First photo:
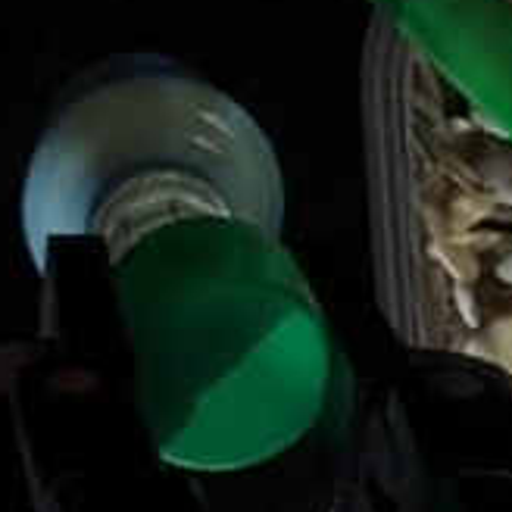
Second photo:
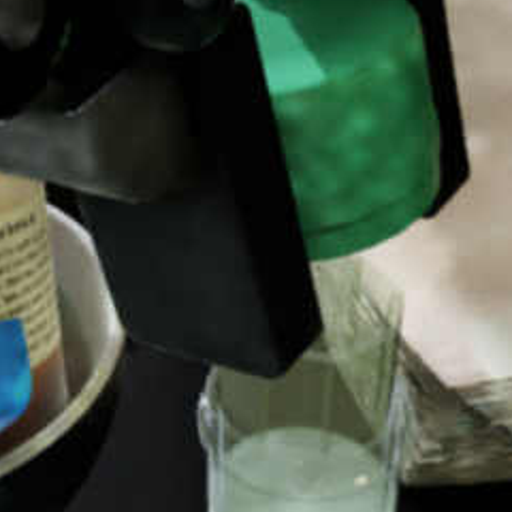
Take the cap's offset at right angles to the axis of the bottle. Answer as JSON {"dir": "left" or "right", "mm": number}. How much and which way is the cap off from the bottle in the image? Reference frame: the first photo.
{"dir": "right", "mm": 1.9}
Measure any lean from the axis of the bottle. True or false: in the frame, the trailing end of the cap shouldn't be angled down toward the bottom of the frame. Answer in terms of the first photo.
True
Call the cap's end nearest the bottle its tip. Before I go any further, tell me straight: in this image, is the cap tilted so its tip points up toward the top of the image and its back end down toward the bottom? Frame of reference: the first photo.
Yes
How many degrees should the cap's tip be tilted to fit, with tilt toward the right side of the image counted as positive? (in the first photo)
5°
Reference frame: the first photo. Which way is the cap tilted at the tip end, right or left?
Left
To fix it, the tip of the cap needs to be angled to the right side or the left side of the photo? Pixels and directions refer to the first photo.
It needs to be angled to the right side.
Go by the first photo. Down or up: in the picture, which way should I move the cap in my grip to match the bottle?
down
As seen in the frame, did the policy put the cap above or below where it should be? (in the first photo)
Above
